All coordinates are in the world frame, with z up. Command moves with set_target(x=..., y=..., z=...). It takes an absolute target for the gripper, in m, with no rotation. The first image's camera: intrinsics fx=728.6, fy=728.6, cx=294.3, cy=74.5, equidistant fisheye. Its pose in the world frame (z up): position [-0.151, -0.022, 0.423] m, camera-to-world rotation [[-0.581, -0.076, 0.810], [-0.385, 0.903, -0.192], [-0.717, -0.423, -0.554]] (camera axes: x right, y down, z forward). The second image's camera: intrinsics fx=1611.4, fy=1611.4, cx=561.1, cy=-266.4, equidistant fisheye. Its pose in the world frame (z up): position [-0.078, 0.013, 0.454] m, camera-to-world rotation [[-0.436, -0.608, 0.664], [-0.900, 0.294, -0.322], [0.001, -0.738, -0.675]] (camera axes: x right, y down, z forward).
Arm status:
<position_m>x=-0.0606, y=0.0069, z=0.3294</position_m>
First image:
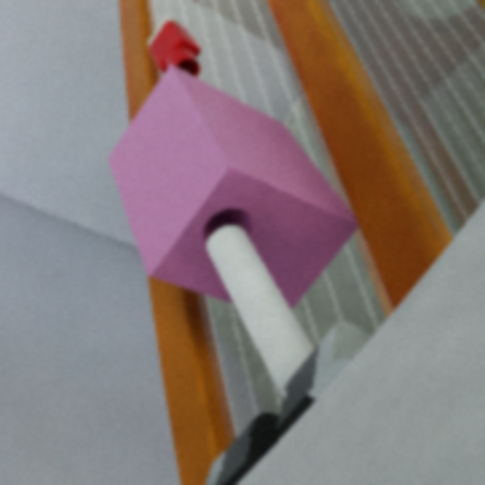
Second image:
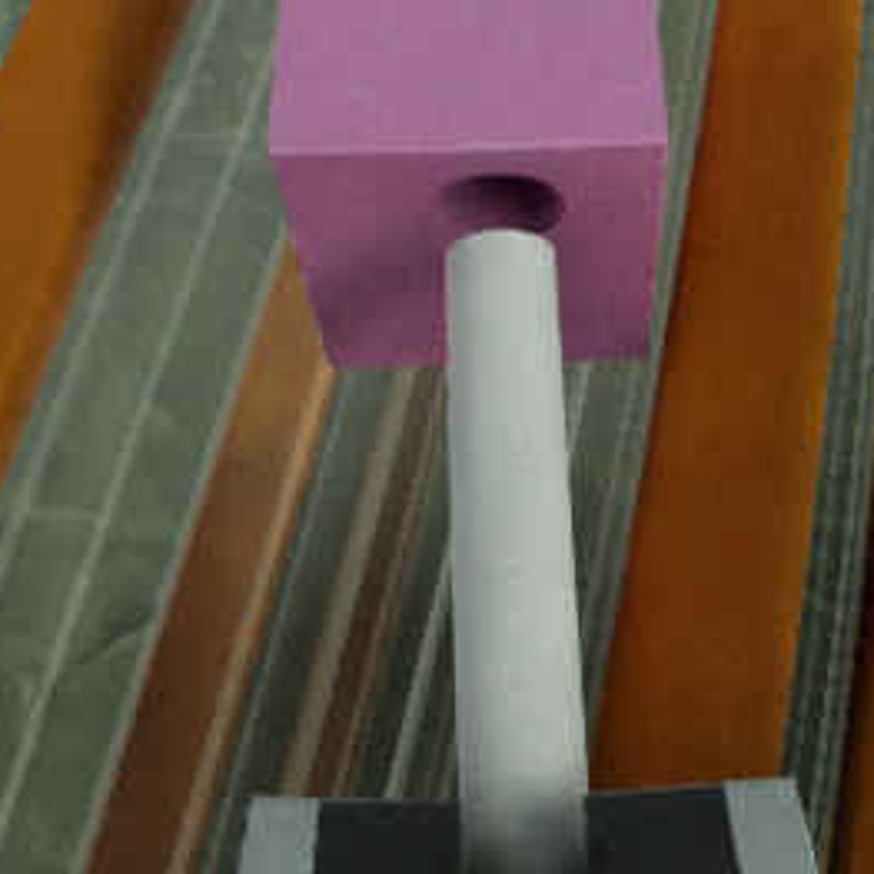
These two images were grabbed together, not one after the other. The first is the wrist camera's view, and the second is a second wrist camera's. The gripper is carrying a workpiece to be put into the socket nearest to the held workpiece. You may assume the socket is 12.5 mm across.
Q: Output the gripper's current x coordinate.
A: -0.0606
